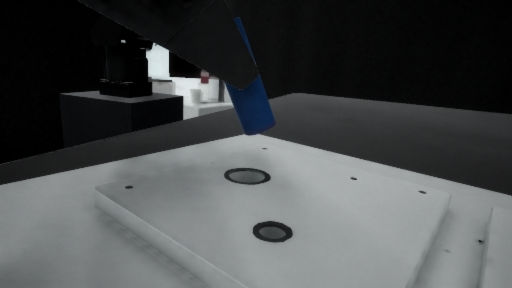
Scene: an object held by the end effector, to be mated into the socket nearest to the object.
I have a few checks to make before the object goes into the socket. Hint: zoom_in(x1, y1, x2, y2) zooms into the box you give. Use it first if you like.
zoom_in(180, 70, 310, 200)
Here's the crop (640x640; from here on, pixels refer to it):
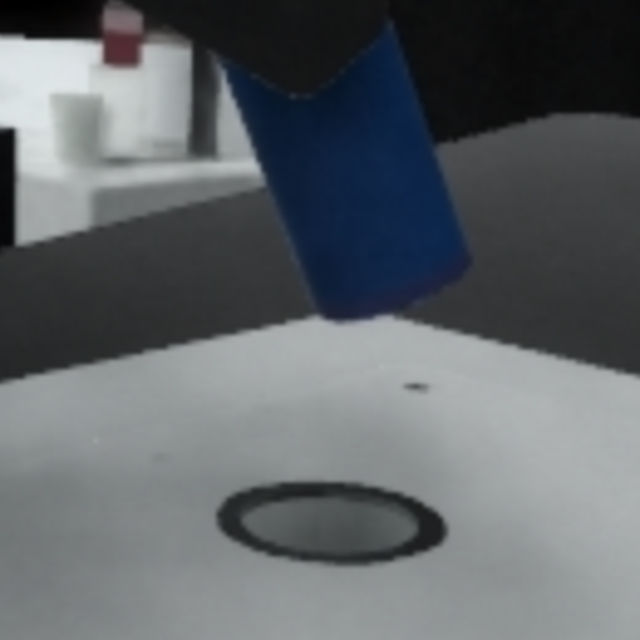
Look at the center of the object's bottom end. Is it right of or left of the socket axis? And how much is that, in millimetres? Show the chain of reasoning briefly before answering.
Bottom at (394, 289), socket at (329, 520)
Gap along the axis ≈ 21.3 mm
Pushed straight in, it lands at (379, 495)
Its miss has a component of 47.4 px right
Scale that way ≈ 10.18 px/mm
Offset = 47.4 / 10.18 = 4.7 mm
Final answer: 4.7 mm right
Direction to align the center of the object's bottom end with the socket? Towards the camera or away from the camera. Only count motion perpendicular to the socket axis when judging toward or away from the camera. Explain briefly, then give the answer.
Bottom at (394, 289), socket at (329, 520)
Gap along the axis ≈ 21.3 mm
Pushed straight in, it lands at (379, 495)
Its miss has a component of 27.8 px away from the camera
Scale that way ≈ 3.54 px/mm
Offset = 27.8 / 3.54 = 7.9 mm
Final answer: towards
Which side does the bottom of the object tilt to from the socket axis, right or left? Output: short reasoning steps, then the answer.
Bottom at (394, 289)
10 mm back along its center line: (360, 193)
If it were straight, that would be at (402, 186)
The difference has a component of 40.7 px left
At about 10.49 px/mm, that's 40.7 / 10.49 = 3.9 mm
Its upper end leans asin(3.9 / 10) = 23° that way, so its bottom points right
Final answer: right
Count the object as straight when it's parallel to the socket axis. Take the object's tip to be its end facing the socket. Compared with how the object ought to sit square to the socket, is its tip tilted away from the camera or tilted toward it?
Away from the camera
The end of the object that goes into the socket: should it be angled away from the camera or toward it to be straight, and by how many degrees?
Toward the camera, 5°
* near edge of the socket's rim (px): (325, 554)
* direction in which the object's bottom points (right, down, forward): [0.32, 0.89, 0.32]
